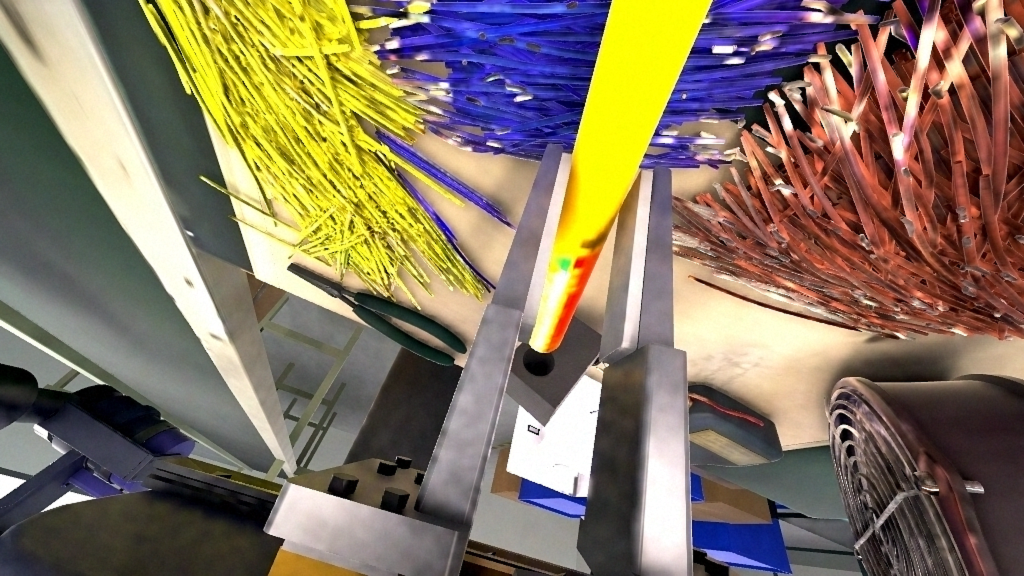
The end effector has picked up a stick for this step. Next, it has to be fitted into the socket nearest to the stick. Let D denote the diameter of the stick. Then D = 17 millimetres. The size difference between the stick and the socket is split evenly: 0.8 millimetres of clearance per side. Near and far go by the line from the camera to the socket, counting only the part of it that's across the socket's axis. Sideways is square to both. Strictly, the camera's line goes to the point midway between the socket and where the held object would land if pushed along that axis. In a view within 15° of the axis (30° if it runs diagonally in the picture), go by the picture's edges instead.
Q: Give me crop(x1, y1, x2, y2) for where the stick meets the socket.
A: crop(410, 240, 630, 460)
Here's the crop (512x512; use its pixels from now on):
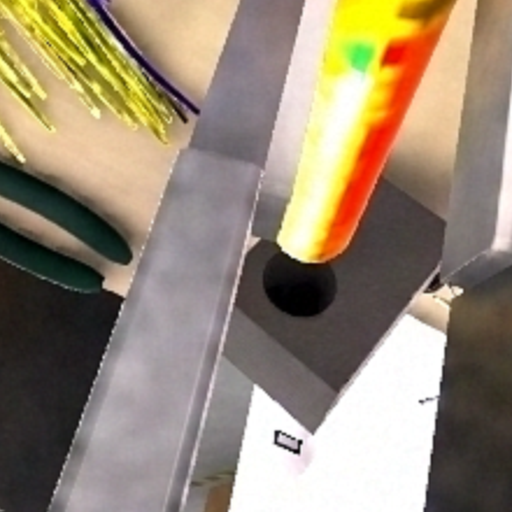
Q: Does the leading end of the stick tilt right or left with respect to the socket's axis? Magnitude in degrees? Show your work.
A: Leading end at [309, 229]
50 mm back along its center line: [363, 73]
If it were straight, that would be at [364, 69]
The difference has a component of 0.3 px right
At about 6.41 px/mm, that's 0.3 / 6.41 = 0.0 mm
Its rear end leans asin(0.0 / 50) = 0° that way
Answer: 0°
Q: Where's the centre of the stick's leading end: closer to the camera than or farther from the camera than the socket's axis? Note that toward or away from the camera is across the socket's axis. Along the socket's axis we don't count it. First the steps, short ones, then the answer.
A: Leading end at [309, 229], socket at [299, 281]
Gap along the axis ≈ 33.0 mm
Pushed straight in, it lands at [285, 298]
Its miss has a component of 21.1 px closer to the camera
Scale that way ≈ 3.69 px/mm
Offset = 21.1 / 3.69 = 5.7 mm
Answer: Closer
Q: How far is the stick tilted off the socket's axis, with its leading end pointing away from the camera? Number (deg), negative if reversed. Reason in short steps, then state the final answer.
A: Leading end at [309, 229]
50 mm back along its center line: [363, 73]
If it were straight, that would be at [364, 69]
The difference has a component of 4.0 px closer to the camera
At about 4.55 px/mm, that's 4.0 / 4.55 = 0.9 mm
Its rear end leans asin(0.9 / 50) = 1° that way, so its leading end points farther from the camera
Answer: 1
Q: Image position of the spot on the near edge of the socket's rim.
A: [288, 314]
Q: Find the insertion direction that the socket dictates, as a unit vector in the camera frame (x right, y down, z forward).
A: [-0.10, 0.63, 0.77]
